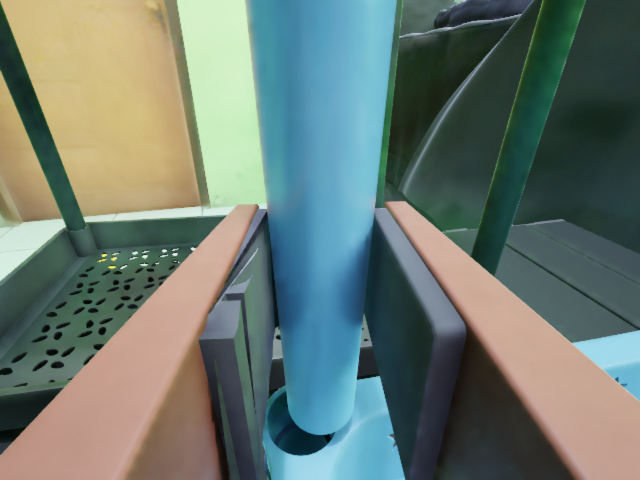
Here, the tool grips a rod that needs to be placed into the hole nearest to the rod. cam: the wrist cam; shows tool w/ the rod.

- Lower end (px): [320, 404]
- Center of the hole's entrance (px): [302, 417]
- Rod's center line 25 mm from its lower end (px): [320, 335]
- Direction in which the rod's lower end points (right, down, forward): [0.00, 0.88, 0.48]
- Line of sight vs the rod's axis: 34°
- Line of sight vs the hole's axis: 32°
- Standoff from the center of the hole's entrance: 5.7 mm
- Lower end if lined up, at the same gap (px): [302, 404]
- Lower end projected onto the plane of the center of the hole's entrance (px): [320, 416]
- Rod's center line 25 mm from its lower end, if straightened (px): [322, 336]
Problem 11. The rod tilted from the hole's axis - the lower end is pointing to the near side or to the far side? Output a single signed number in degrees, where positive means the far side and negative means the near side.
0
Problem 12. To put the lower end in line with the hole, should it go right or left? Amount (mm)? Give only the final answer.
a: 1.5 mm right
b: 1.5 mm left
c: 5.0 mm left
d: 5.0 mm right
c
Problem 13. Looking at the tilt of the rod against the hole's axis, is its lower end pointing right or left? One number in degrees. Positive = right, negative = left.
1
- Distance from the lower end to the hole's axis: 5.0 mm
